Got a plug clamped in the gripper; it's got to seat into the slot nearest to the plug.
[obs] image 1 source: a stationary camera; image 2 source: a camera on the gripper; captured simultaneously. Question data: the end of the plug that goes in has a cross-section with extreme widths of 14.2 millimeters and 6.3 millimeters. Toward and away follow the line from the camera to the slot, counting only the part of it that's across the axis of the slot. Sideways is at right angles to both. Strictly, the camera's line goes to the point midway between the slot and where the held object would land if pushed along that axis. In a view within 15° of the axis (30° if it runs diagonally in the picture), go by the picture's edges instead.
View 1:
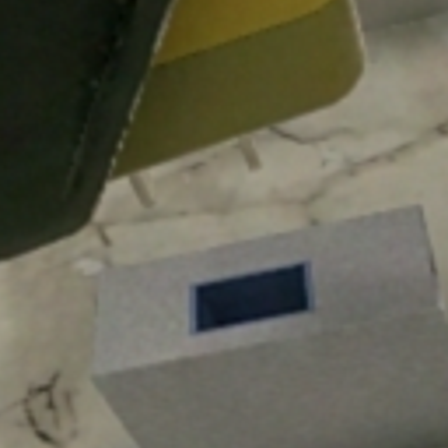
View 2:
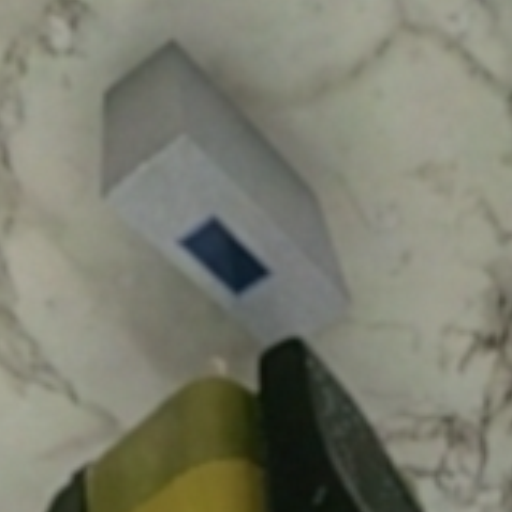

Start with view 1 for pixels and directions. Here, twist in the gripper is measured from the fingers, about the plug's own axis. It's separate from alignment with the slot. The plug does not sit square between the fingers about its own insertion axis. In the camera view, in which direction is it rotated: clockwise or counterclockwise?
Counterclockwise
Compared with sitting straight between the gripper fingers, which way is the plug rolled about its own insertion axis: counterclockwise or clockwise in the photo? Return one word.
counterclockwise
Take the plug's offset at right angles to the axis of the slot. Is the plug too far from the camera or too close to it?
Too close to the camera, by 1.8 mm.
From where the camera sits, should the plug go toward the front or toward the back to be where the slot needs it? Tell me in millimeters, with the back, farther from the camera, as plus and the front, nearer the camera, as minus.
+1.8 mm
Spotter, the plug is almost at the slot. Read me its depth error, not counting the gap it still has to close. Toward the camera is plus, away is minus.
+1.8 mm
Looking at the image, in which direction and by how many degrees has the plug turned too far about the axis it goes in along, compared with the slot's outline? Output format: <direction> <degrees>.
counterclockwise 9.9
